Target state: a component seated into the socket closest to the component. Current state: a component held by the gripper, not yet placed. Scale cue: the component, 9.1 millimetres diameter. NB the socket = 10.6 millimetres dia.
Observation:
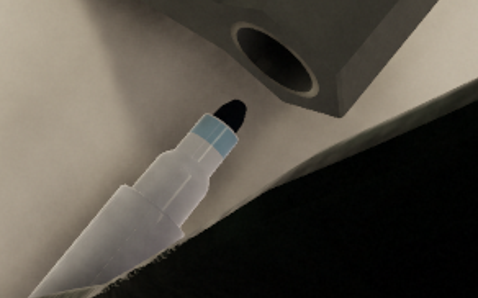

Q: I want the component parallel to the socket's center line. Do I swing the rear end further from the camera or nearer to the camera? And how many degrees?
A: 0°
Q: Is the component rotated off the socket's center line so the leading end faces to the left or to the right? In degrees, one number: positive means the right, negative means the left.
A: 0
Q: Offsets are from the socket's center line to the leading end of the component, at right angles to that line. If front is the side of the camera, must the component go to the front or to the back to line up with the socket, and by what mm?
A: To the front, 2.5 mm.
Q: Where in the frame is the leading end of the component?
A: [242, 102]
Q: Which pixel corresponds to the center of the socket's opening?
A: [273, 60]
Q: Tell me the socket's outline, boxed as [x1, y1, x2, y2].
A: [236, 27, 312, 92]
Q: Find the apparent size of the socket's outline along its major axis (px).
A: 94 px
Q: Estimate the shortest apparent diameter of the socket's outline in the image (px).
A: 33 px
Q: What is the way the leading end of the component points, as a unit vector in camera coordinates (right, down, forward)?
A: [0.64, -0.76, 0.10]
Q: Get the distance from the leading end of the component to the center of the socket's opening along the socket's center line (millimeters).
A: 5.4 mm
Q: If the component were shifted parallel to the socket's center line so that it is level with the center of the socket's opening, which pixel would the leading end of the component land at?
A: [271, 68]
